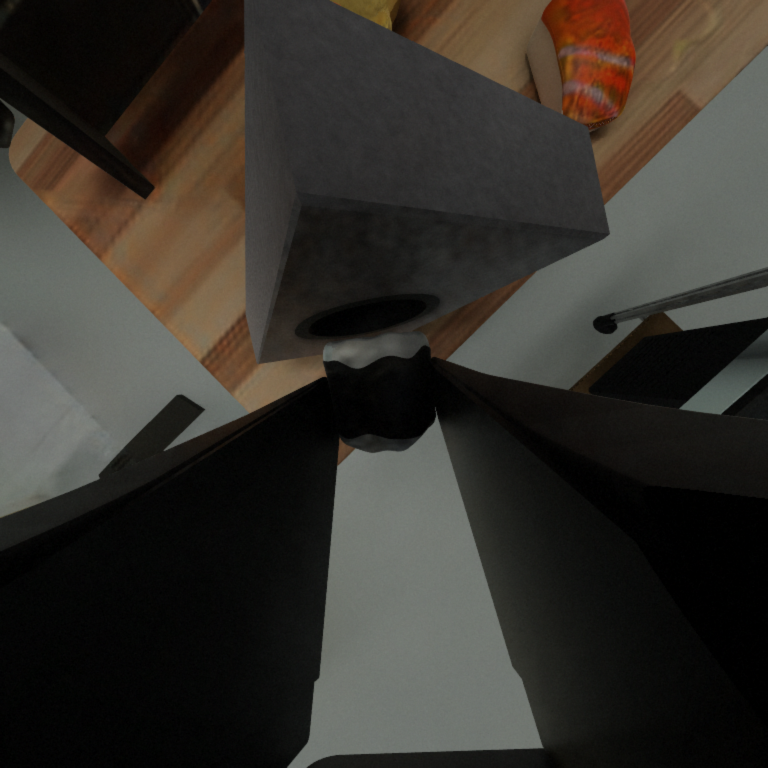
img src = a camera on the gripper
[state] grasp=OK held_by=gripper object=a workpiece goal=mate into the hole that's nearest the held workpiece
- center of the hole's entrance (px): x=368, y=320
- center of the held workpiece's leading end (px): x=373, y=336
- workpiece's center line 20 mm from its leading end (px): x=382, y=397
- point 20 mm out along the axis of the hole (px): x=381, y=381
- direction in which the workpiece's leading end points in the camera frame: [-0.14, -0.98, -0.11]
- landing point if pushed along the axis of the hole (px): x=369, y=319
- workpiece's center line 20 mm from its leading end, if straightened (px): x=386, y=397

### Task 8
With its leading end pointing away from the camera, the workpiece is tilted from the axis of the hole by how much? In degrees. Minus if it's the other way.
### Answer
-5.5

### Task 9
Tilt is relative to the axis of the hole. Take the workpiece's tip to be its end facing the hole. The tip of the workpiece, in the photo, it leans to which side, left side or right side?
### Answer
right

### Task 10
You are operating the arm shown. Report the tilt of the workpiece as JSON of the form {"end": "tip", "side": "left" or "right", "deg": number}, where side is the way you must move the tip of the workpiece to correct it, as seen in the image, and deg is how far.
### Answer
{"end": "tip", "side": "left", "deg": 4.4}

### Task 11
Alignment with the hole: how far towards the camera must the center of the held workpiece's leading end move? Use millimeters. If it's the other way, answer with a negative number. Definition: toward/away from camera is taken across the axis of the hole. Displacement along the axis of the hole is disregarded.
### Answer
-0.8
